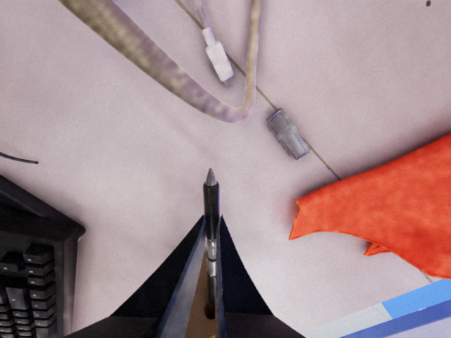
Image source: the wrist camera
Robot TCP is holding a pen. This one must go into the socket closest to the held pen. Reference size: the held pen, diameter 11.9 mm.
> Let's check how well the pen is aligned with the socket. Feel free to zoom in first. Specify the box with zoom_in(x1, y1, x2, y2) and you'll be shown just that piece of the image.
zoom_in(160, 238, 260, 338)
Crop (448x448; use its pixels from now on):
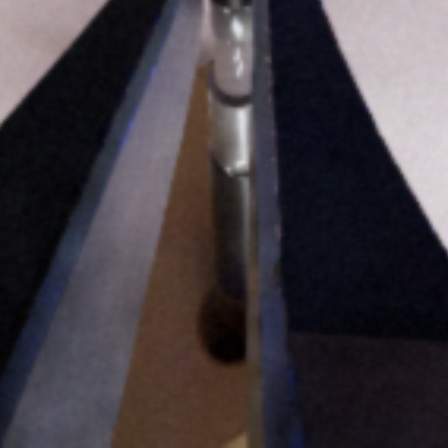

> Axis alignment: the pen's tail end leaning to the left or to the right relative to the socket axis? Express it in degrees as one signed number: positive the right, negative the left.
-1

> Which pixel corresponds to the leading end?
(245, 268)

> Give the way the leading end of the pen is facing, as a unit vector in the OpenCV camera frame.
[-0.01, 0.91, 0.42]

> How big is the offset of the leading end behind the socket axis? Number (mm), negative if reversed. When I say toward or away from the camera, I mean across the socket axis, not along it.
8.2

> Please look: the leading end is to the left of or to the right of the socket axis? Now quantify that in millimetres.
2.8 mm right

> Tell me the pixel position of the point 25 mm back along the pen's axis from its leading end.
(242, 193)

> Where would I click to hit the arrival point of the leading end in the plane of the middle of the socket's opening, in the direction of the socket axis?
(245, 270)

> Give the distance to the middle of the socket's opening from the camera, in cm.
18.2 cm
